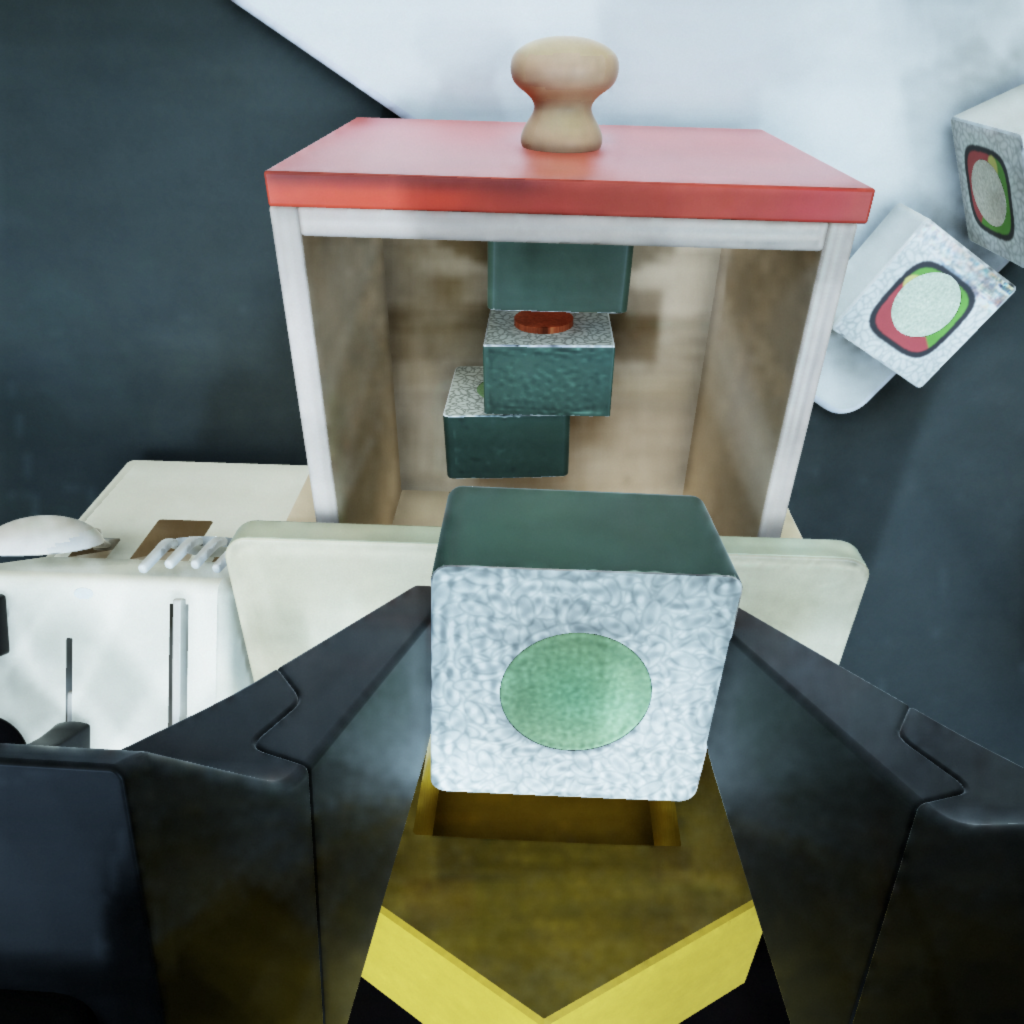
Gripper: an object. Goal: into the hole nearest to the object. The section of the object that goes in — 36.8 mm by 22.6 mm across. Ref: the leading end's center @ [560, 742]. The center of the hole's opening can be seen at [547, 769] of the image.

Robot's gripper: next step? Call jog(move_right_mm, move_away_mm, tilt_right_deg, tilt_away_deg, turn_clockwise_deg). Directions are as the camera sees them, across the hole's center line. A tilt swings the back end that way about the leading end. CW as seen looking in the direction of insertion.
jog(-1.8, 4.4, -1, -7, 2)

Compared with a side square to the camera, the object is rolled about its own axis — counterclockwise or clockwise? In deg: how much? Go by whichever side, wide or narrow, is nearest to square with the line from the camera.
Counterclockwise, 6°

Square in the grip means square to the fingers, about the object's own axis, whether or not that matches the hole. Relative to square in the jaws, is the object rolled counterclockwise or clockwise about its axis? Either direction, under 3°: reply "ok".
ok

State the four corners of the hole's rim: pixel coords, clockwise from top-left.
[435, 703], [661, 713], [681, 848], [412, 835]

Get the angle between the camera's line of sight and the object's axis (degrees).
47°

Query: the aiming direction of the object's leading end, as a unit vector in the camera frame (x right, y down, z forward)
[-0.04, 0.89, 0.45]

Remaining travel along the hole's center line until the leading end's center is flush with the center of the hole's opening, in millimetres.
12.1 mm

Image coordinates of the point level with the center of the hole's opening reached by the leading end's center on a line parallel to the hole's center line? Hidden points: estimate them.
[556, 793]

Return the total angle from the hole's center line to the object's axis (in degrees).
7°
